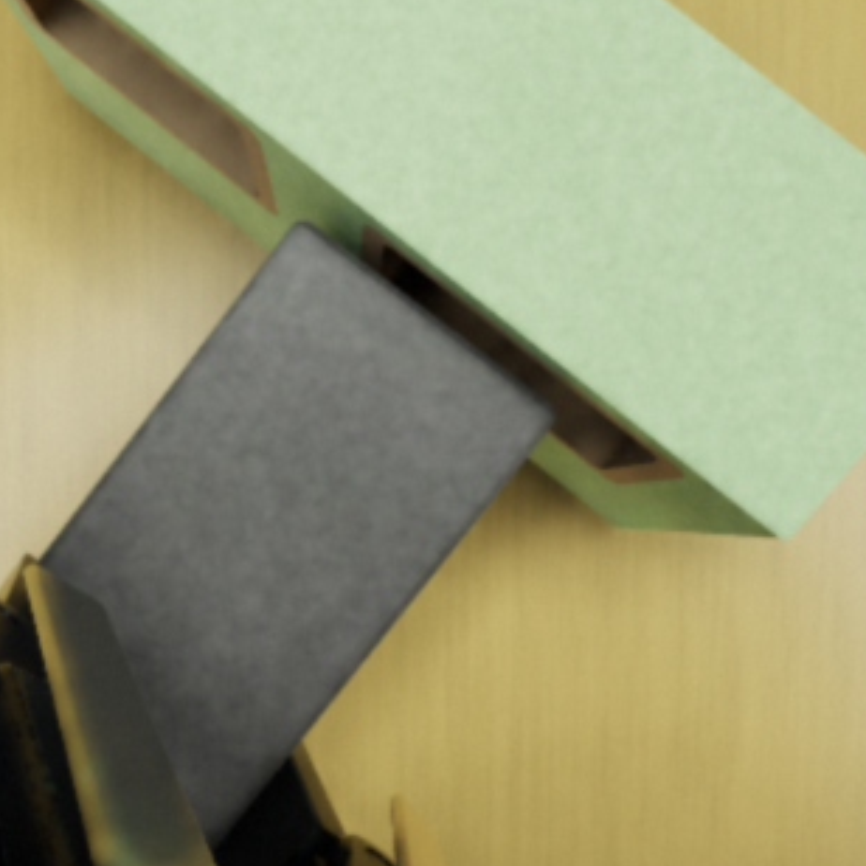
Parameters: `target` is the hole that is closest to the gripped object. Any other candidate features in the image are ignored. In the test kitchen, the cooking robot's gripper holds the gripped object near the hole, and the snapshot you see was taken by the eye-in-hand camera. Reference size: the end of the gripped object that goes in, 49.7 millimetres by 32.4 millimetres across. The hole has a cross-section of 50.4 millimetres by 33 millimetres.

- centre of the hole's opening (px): [503, 367]
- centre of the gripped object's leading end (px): [423, 330]
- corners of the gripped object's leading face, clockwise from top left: [300, 209], [564, 410], [523, 430], [308, 266]
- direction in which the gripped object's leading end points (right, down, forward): [0.61, -0.79, -0.08]
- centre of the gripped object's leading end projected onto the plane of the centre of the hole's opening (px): [432, 318]
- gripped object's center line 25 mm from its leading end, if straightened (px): [327, 450]

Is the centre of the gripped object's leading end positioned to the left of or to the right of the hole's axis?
left

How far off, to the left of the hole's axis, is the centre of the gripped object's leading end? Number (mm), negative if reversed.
13.9

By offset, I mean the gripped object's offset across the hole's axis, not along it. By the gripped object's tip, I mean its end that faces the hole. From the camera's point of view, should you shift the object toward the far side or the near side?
The near side

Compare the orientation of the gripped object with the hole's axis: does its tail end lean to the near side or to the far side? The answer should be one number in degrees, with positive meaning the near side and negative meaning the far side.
1

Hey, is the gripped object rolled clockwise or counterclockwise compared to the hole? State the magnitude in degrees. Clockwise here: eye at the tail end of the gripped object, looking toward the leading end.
0°

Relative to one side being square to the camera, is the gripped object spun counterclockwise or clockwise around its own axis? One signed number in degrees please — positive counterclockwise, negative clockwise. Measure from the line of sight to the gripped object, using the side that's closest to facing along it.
3

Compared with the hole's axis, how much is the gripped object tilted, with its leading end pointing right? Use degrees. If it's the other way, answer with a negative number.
-1

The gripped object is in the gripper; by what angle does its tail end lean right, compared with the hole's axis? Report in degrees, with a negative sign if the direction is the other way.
1
